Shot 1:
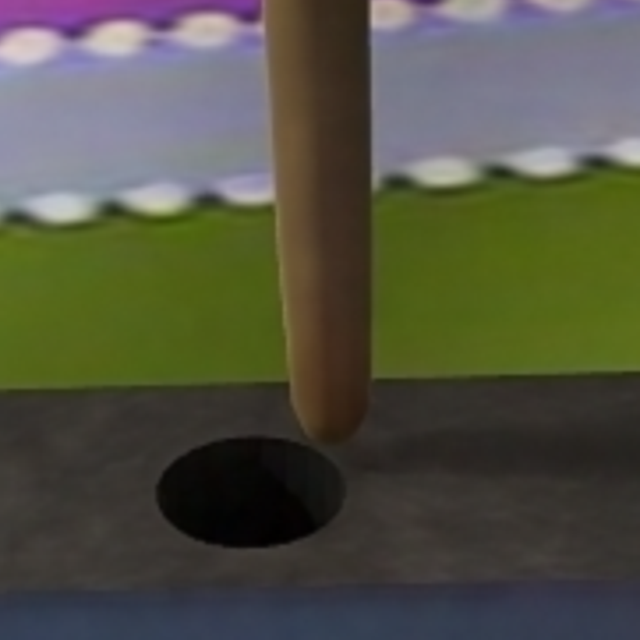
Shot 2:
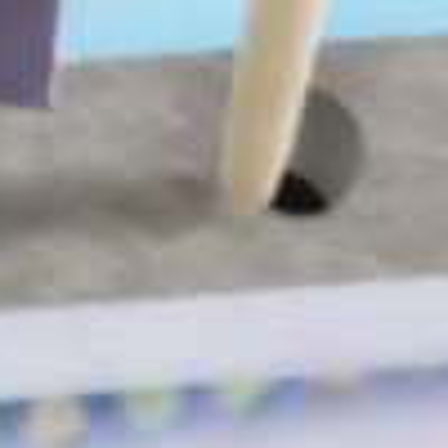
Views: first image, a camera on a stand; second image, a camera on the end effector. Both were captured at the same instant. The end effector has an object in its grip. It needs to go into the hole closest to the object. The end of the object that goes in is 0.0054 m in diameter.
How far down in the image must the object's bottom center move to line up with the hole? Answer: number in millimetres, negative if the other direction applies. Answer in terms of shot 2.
-4
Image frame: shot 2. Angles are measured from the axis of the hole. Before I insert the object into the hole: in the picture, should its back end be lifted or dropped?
Dropped
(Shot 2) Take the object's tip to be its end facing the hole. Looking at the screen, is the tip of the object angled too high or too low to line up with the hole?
Too low
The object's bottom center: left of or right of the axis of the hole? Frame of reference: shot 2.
Left
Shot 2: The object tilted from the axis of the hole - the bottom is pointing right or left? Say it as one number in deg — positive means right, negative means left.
0
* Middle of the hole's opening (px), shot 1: x=250, y=491
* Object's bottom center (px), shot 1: x=333, y=431
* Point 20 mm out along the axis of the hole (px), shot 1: x=241, y=183
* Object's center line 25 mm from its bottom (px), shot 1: x=322, y=72
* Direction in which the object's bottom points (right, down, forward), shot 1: [0.11, 0.71, 0.69]
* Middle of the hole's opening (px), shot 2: x=299, y=150
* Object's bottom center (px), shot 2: x=247, y=192
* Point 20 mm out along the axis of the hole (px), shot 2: x=318, y=93
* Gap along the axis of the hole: 2 mm
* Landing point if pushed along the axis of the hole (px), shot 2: x=246, y=196
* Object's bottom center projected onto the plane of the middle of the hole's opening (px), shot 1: x=333, y=453
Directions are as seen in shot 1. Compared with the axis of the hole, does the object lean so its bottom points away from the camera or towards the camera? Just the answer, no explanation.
Away
